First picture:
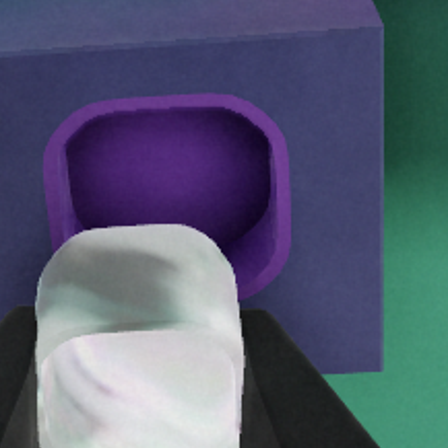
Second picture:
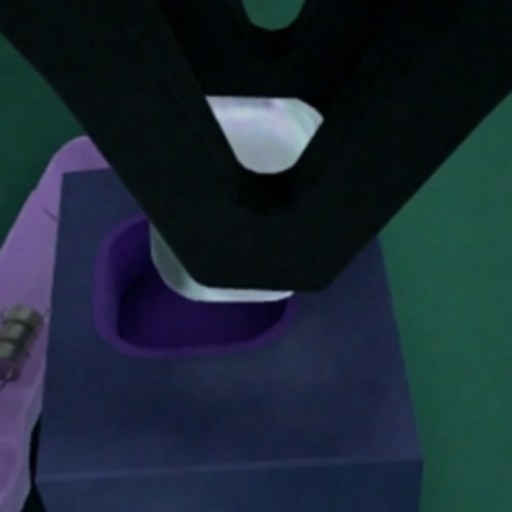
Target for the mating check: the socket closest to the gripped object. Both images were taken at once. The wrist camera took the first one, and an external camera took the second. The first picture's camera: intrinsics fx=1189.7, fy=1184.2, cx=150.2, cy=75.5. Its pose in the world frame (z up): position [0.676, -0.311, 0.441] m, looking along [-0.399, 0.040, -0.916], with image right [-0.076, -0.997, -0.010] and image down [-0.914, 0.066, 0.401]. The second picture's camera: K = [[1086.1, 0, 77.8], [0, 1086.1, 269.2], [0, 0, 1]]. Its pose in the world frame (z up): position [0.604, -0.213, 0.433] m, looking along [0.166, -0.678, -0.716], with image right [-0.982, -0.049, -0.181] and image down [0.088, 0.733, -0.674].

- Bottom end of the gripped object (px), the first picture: (139, 284)
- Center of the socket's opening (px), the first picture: (168, 205)
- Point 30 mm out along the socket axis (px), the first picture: (169, 386)
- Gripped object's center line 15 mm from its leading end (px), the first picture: (139, 392)
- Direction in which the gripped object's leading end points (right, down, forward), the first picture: [0.00, -0.51, 0.86]
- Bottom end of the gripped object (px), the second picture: (231, 254)
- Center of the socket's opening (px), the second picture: (193, 275)
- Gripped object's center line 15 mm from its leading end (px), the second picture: (237, 160)
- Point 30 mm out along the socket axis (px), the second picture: (164, 88)
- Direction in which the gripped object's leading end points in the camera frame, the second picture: [0.06, 0.68, 0.73]
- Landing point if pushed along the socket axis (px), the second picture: (236, 291)
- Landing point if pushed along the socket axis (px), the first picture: (141, 249)

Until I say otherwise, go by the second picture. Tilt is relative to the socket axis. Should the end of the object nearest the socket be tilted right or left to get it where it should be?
right

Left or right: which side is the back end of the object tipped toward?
Right

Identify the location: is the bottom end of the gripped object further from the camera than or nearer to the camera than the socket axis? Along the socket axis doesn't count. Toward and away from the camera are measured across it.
Nearer

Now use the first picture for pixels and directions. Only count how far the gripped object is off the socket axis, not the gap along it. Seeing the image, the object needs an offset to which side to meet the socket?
The right

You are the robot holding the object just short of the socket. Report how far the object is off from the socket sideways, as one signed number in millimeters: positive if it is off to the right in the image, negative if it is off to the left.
-2.9 mm
